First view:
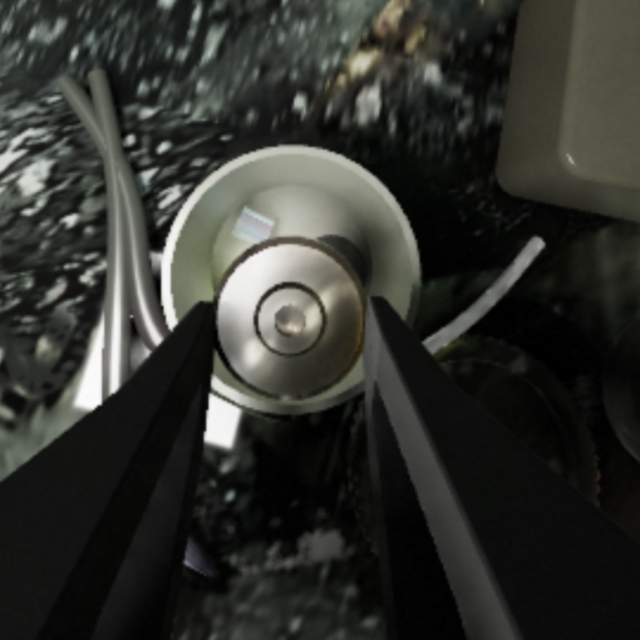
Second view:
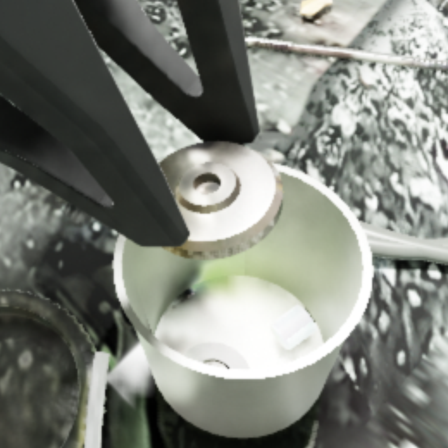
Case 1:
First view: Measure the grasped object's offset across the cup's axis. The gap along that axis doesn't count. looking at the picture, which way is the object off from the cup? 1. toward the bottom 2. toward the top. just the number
1

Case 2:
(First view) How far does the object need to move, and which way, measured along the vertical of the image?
7.1 mm toward the top

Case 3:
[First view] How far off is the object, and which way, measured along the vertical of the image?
7.1 mm toward the bottom

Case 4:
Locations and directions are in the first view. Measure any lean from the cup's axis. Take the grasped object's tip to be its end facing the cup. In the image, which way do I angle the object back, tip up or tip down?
Tip down

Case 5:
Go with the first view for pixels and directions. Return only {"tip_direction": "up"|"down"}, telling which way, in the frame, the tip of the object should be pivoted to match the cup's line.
{"tip_direction": "down"}
